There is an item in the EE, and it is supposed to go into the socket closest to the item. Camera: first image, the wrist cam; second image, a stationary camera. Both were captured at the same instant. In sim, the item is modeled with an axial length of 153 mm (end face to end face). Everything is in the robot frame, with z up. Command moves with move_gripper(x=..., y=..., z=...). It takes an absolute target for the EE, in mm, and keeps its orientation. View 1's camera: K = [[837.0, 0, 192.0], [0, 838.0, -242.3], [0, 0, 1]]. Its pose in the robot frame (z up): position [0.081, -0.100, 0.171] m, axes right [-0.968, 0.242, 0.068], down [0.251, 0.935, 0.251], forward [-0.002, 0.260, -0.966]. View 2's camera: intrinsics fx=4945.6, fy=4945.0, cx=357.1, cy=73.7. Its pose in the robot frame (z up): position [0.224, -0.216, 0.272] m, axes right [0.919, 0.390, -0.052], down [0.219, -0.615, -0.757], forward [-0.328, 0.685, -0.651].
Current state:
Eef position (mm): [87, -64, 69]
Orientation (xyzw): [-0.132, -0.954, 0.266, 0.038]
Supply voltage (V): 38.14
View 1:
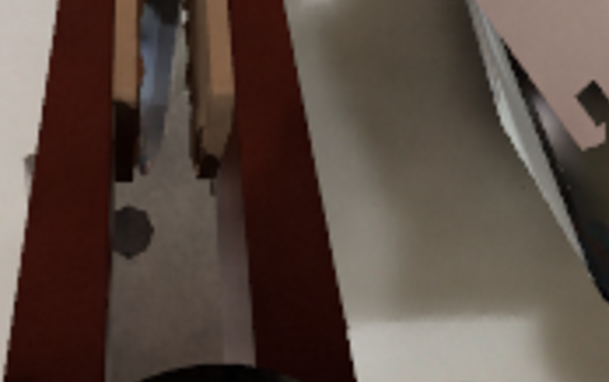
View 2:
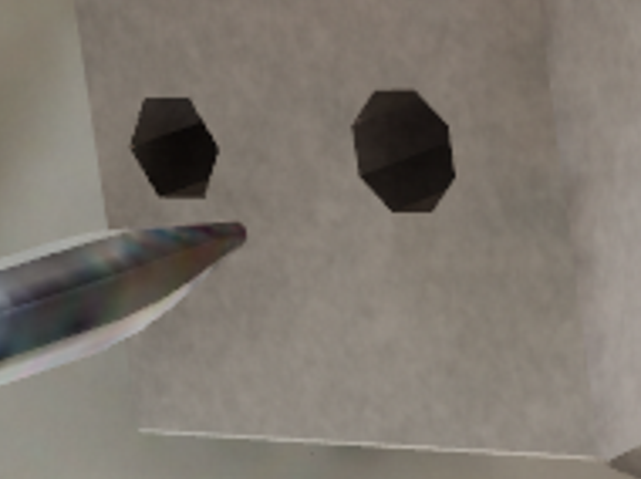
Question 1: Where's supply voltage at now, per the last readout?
38.14 V
